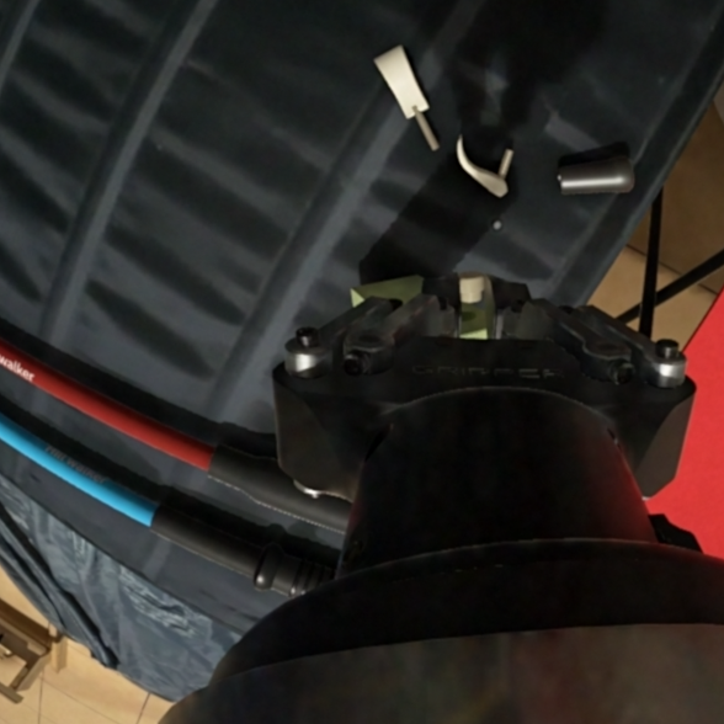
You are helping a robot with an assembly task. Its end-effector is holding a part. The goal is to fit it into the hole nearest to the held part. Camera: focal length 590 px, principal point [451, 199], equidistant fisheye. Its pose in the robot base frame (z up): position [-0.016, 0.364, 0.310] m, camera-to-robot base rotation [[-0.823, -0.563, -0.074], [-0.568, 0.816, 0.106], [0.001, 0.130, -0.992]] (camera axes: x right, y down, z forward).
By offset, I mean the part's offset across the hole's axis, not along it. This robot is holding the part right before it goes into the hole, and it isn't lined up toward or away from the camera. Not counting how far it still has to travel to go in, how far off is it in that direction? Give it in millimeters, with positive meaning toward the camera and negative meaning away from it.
+10 mm

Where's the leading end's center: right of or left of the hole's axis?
right

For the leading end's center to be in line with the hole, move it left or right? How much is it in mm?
left, 5 mm

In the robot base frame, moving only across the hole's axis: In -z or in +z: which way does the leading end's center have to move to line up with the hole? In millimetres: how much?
-z, 10 mm

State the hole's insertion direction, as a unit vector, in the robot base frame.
[-0.64, 0.77, 0.00]

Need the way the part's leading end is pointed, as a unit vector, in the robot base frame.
[-0.63, 0.77, -0.02]
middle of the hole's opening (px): [461, 316]
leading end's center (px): [471, 299]
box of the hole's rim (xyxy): [445, 311, 477, 322]
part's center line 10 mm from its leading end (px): [469, 275]
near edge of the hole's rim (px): [461, 322]
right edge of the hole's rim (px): [477, 315]
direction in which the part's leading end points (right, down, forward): [0.08, 0.99, 0.15]

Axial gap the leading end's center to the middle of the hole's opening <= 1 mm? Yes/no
no
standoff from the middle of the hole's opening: 10 mm
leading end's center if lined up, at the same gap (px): [459, 293]
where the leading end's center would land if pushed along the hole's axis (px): [473, 323]
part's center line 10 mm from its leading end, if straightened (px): [469, 274]
